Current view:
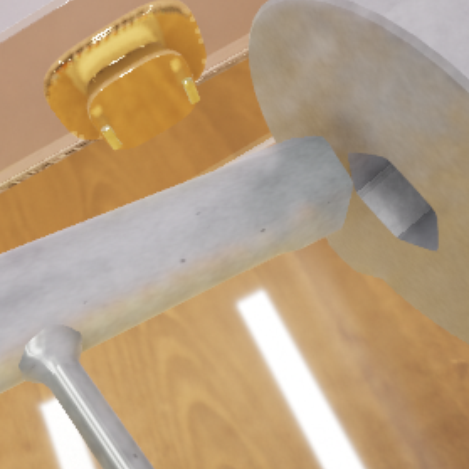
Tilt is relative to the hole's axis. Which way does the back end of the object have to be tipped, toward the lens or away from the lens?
Away from the lens
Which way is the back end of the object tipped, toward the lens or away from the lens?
Toward the lens
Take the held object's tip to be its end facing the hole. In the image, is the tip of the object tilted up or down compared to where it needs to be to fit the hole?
down
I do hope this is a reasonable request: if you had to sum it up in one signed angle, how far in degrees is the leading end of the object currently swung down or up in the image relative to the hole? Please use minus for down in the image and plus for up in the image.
-11°
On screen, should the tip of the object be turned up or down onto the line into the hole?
up
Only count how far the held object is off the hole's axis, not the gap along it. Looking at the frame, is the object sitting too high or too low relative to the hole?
Too high
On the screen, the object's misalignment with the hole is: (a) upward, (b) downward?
(a) upward
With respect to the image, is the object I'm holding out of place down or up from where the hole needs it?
up
